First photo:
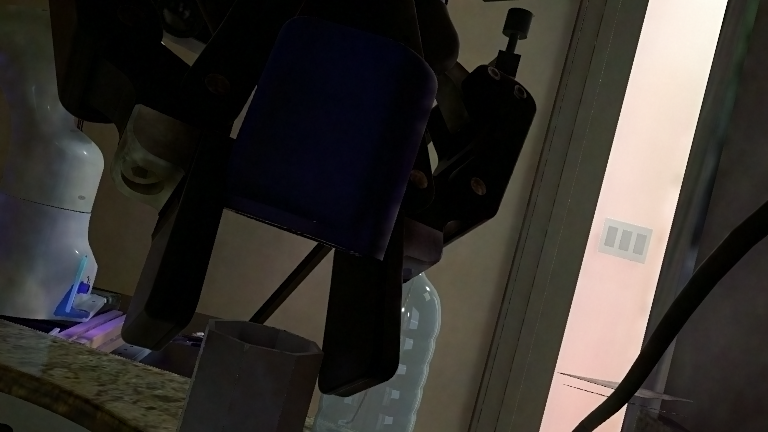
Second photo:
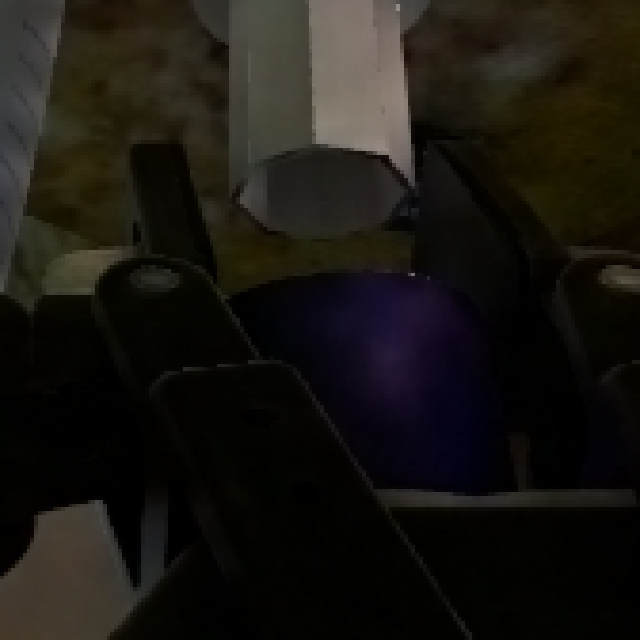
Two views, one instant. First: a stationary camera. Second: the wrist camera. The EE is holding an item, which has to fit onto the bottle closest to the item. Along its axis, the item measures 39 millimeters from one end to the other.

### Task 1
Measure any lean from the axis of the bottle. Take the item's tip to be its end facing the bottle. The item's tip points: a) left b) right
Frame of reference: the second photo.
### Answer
a
